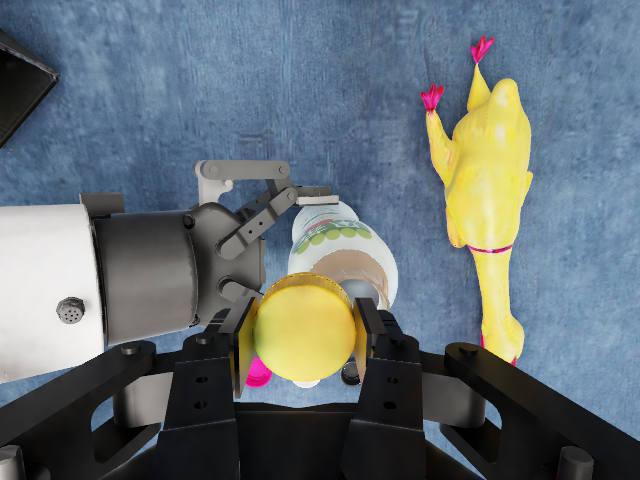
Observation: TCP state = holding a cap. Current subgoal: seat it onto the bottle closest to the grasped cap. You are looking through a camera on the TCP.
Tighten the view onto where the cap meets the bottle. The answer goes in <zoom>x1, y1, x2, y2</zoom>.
<zoom>140, 160, 450, 470</zoom>
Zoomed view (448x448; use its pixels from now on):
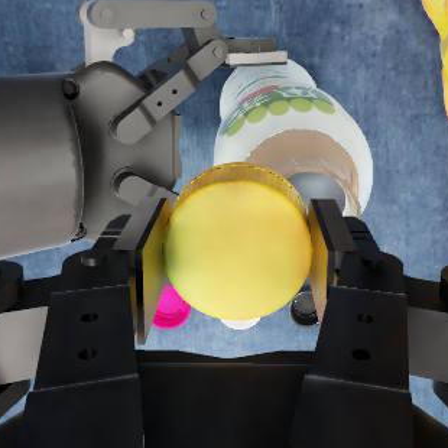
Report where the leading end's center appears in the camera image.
(239, 228)
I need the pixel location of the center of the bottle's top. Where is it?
(308, 218)
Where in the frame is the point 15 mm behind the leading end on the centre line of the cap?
(237, 250)
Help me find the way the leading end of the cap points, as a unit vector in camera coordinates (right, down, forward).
[-0.01, -0.18, 0.98]
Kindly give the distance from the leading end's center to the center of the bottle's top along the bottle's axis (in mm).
15.2 mm
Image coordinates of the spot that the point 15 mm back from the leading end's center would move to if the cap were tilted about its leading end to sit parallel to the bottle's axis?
(241, 250)
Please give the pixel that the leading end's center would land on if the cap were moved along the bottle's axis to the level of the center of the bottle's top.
(237, 209)
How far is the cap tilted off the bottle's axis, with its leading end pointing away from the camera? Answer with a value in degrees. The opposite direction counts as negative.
1
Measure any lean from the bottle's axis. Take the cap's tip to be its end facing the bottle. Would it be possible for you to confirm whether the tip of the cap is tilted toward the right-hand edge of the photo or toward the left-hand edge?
It is tilted toward the right-hand edge.
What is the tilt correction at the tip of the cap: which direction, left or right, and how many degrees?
Left, 3°
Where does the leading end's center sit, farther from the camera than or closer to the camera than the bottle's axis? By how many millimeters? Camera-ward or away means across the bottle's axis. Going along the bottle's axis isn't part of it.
closer, 8.7 mm
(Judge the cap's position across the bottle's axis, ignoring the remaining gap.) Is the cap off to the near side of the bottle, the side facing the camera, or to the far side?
near
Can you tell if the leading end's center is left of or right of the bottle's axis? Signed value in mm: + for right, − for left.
-20.8
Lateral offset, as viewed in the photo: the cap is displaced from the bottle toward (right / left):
Left
